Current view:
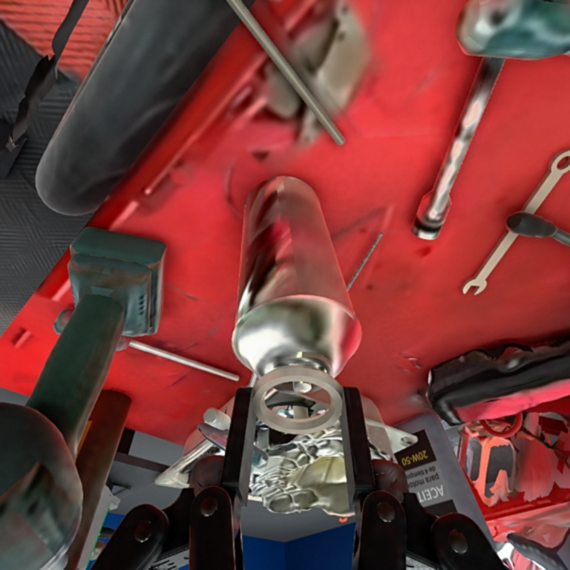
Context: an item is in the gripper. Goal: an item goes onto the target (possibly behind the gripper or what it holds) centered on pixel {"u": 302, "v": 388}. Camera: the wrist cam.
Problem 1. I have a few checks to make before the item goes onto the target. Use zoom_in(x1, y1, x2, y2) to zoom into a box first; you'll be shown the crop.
zoom_in(210, 330, 370, 490)
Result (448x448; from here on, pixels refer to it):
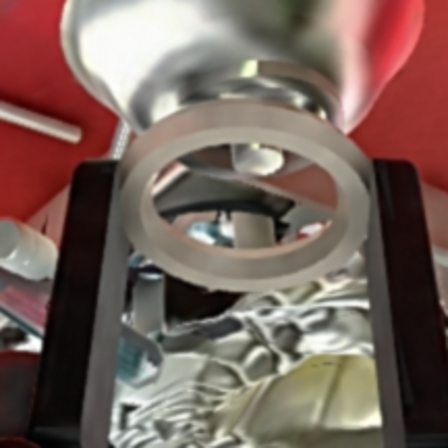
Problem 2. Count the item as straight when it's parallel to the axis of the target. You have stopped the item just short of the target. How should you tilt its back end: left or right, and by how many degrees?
Right, 5.2°
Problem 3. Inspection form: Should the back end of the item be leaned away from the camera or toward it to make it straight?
The back end should be leaned 9.5° away from the camera.
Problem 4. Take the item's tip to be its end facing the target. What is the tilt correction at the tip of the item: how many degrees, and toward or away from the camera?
9.5° toward the camera
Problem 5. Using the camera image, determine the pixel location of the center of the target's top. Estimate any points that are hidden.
[258, 162]
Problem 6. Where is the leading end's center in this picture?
[244, 185]
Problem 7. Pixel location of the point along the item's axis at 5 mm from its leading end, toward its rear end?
[244, 212]
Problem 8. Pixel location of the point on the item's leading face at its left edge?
[119, 188]
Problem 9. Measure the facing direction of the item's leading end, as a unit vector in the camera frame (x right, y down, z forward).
[0.05, -0.52, 0.85]
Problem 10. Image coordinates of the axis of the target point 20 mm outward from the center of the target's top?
[272, 289]
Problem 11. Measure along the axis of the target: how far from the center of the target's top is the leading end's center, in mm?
4 mm
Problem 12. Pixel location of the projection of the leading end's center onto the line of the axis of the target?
[260, 183]
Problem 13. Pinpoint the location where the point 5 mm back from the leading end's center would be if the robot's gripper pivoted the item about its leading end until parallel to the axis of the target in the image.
[247, 215]
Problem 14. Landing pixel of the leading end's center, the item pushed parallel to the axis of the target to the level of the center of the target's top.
[242, 164]
